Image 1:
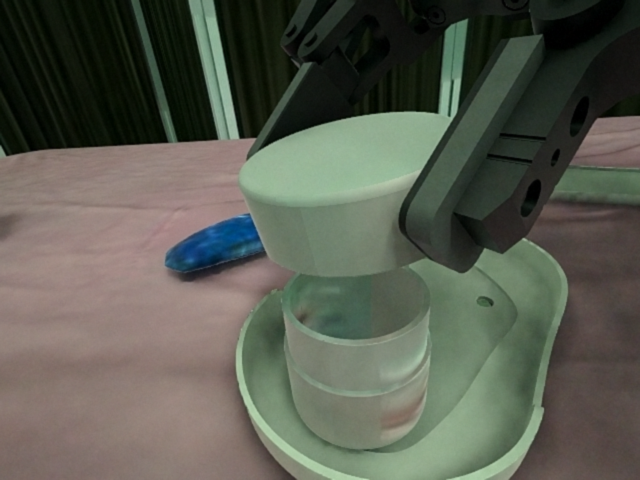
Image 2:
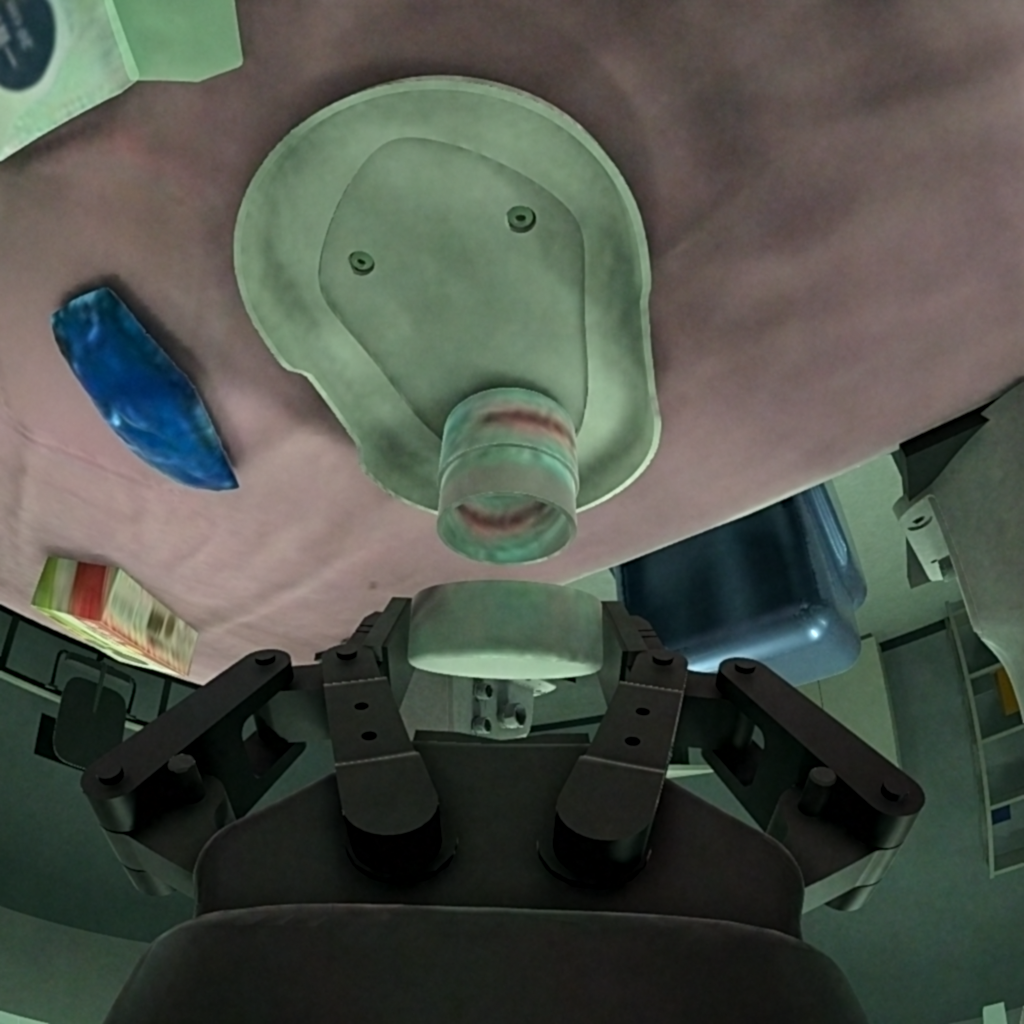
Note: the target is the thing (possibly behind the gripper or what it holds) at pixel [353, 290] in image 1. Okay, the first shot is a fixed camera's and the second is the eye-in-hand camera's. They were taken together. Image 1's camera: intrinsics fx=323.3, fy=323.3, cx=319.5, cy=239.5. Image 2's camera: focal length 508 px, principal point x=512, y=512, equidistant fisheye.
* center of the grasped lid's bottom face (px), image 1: x=357, y=212
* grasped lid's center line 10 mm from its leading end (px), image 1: x=352, y=178
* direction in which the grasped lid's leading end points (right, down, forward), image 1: [0.21, 0.82, 0.53]
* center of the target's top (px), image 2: x=506, y=533
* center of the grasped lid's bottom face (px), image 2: x=506, y=605
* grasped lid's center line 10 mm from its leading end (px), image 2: x=505, y=639
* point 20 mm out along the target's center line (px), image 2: x=504, y=590
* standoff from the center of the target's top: 25.9 mm
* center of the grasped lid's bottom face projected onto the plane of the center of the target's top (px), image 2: x=508, y=530
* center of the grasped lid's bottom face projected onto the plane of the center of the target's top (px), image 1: x=360, y=288
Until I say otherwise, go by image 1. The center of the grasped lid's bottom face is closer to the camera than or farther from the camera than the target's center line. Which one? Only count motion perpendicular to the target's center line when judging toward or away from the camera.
farther
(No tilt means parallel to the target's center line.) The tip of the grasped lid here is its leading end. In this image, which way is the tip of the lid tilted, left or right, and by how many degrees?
Right, 7 degrees
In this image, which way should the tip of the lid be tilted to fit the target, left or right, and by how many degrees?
Left, 7 degrees
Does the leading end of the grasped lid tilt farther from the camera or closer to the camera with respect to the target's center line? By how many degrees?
6 degrees farther
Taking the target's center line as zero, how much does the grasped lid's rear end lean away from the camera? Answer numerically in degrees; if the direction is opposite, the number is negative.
-6
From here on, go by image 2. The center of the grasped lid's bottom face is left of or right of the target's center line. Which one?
right
